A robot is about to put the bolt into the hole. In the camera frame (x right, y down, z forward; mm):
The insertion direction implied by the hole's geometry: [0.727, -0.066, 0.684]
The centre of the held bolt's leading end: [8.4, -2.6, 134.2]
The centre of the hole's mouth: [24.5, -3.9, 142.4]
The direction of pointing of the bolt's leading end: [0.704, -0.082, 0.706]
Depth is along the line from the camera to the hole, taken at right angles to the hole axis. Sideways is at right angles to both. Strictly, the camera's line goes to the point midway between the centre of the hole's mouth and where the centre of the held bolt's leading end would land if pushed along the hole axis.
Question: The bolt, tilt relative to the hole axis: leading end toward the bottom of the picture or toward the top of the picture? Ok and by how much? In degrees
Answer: Up, 1°
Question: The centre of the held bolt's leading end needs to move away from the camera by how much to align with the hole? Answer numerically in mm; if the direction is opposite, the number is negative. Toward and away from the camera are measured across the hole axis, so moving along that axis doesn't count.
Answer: -5.1
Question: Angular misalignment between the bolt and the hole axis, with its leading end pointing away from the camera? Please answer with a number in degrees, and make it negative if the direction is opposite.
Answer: 2
